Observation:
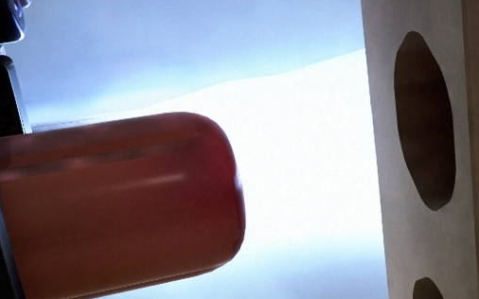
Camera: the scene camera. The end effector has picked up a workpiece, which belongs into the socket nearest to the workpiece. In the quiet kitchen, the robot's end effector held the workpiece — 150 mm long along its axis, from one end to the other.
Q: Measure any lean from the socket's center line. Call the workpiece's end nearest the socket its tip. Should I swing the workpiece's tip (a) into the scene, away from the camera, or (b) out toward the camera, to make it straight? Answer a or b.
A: b
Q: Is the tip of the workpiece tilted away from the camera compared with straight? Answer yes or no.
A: yes
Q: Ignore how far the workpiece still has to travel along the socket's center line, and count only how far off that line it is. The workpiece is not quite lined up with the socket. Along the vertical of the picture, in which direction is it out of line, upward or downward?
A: Downward
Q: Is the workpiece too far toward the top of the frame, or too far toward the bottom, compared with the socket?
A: Too far toward the bottom
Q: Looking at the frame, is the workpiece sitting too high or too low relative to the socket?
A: Too low
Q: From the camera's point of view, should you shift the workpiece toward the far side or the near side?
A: The near side
